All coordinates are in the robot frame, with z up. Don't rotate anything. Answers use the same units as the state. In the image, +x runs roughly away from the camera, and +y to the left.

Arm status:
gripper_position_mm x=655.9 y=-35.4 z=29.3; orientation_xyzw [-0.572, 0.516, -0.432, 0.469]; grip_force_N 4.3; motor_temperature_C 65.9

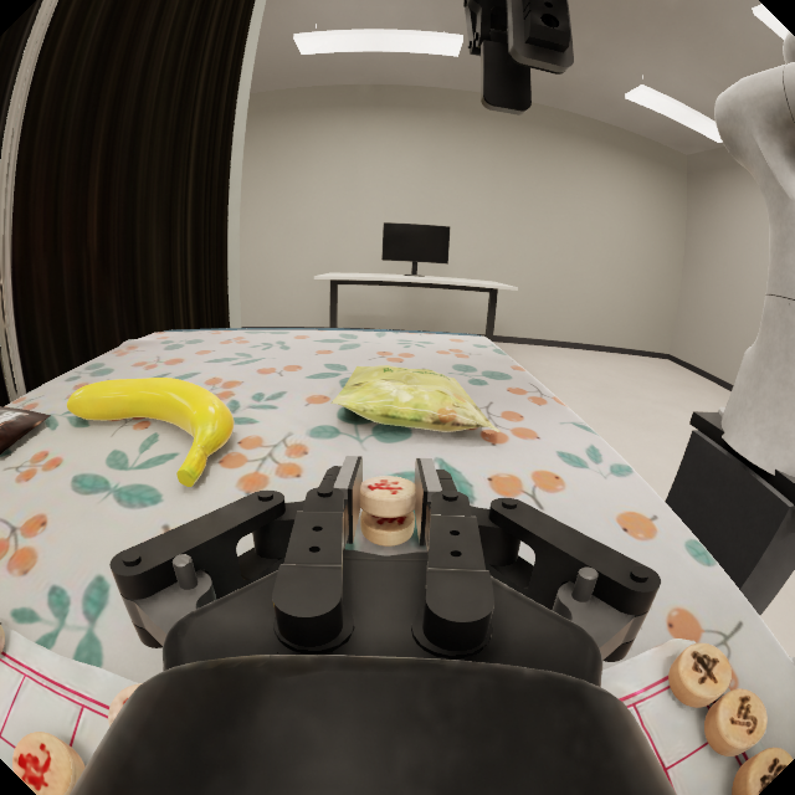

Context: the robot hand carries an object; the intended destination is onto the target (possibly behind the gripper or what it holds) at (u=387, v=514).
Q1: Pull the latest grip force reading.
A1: 4.3 N

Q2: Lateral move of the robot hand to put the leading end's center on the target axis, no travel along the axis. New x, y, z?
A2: x=660.9 y=-35.2 z=29.3
